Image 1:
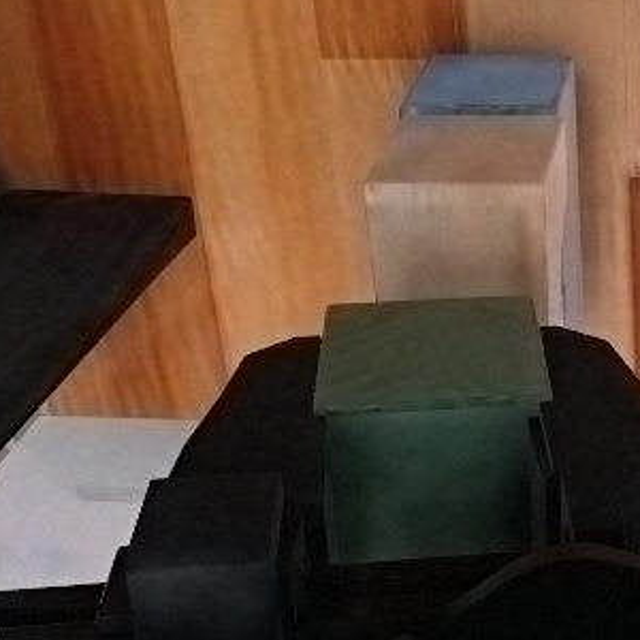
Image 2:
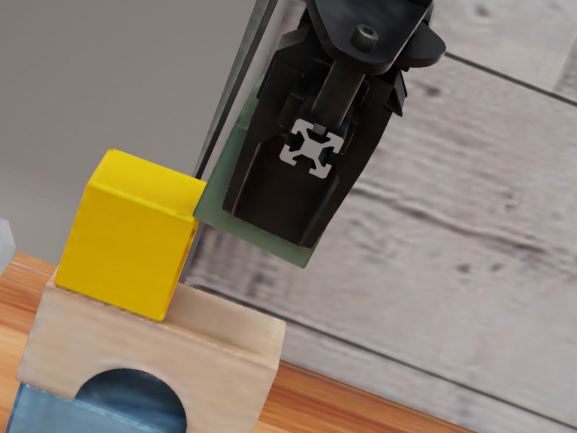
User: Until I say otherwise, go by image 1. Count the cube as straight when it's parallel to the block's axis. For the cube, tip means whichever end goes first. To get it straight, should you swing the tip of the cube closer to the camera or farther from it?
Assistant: closer
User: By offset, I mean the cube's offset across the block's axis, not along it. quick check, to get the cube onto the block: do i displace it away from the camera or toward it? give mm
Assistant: toward the camera, 1.0 mm
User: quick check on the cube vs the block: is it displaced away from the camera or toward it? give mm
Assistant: away from the camera, 1.0 mm
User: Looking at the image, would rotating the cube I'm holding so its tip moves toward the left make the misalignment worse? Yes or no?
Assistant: Yes
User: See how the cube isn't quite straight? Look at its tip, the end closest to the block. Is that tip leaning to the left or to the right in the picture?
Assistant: Left
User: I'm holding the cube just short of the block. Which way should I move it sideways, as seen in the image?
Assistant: Left.
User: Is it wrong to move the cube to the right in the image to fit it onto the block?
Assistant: Yes
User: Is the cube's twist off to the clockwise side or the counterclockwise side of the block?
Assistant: clockwise
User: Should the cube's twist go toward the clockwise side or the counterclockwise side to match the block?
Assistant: counterclockwise
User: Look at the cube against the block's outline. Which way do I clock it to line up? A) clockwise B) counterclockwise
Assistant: B
